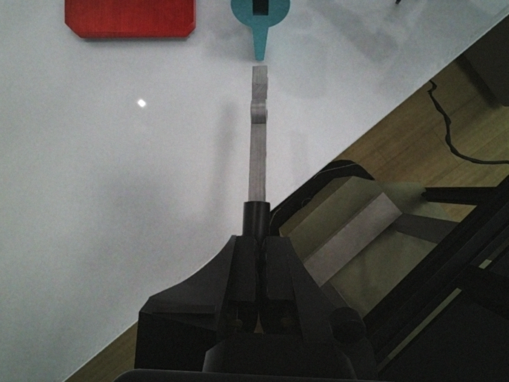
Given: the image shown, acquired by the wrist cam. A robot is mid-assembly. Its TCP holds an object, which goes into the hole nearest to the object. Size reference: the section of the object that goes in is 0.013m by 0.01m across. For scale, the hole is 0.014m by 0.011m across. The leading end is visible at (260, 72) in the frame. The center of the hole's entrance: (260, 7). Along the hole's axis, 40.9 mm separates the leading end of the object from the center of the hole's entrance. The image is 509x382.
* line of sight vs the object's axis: 50°
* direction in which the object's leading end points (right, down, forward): [0.03, -0.98, 0.21]
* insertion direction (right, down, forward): [0.02, -1.00, -0.01]
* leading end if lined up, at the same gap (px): (259, 68)
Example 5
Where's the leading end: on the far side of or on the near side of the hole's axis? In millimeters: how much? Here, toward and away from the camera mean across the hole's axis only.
far side, 5.7 mm
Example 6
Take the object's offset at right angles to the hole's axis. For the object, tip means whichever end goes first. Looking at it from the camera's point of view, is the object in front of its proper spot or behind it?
behind
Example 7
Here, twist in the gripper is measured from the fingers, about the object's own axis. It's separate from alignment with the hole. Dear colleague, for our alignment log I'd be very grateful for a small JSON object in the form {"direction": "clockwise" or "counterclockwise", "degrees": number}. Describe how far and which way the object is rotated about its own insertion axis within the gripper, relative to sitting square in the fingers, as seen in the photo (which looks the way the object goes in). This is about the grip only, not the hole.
{"direction": "counterclockwise", "degrees": 7}
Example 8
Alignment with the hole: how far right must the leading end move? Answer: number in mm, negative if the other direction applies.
-0.9
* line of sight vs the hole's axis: 51°
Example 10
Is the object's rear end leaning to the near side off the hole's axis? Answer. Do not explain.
yes
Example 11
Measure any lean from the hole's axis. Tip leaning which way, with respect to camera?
Away from the camera.
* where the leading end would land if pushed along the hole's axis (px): (261, 13)
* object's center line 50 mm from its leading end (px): (258, 138)
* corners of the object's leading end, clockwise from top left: (252, 65), (267, 65), (268, 78), (254, 79)
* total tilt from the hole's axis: 13°
